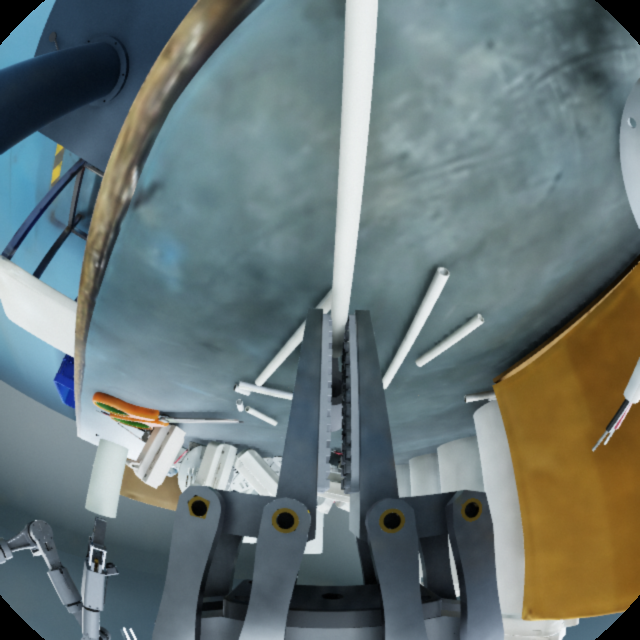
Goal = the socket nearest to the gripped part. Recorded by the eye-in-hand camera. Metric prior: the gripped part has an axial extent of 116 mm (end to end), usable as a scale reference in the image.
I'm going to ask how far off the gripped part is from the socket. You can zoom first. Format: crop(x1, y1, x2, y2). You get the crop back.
crop(280, 320, 400, 440)
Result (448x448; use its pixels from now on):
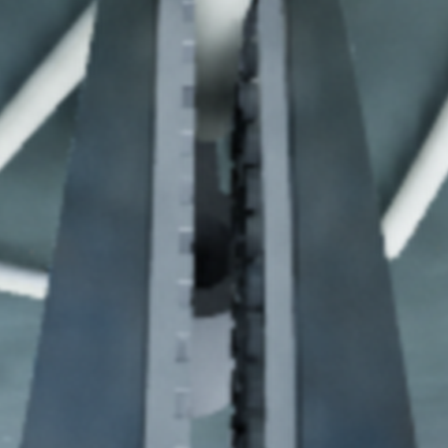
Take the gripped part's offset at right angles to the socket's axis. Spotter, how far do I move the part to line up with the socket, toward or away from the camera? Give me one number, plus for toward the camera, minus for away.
+4 mm
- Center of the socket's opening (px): (197, 251)
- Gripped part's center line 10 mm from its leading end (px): (213, 61)
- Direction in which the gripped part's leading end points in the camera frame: [-0.01, 0.62, 0.78]
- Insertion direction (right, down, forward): [0.01, 0.62, 0.79]
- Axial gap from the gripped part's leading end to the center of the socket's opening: 24 mm
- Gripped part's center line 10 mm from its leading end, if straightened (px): (211, 62)
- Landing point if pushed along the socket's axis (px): (200, 224)
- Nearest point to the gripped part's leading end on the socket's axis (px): (203, 149)
